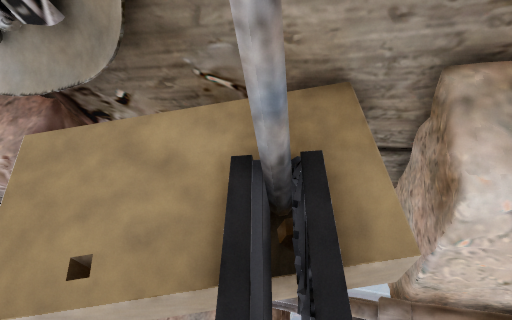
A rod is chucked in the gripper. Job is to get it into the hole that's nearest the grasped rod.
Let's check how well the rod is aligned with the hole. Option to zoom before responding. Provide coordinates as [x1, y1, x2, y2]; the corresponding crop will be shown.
[200, 150, 330, 280]
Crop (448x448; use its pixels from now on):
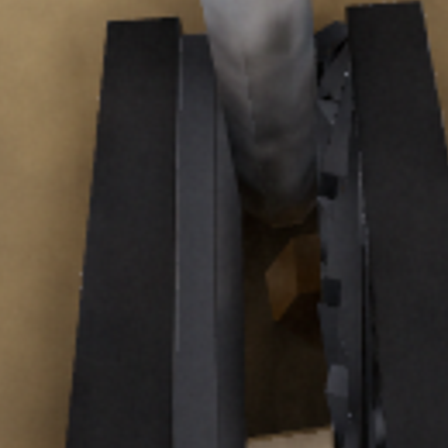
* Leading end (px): (280, 193)
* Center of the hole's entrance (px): (326, 286)
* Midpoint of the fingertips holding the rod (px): (272, 106)
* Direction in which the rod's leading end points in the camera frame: [0.12, 0.56, 0.82]
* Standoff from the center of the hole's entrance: 5 mm
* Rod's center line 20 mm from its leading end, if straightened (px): (271, 95)
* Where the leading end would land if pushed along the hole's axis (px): (282, 211)
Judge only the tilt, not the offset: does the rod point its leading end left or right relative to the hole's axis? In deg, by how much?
1° right
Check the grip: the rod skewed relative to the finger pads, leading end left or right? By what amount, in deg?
0°
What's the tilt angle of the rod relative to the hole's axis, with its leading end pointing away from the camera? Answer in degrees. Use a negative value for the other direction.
-1
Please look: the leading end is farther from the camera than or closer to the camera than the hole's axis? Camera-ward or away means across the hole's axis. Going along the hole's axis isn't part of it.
Farther
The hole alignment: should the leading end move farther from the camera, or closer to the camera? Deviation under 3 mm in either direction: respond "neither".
Closer
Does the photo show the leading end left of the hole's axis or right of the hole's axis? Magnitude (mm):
4 mm left
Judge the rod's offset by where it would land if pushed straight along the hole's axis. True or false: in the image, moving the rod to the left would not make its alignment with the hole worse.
False
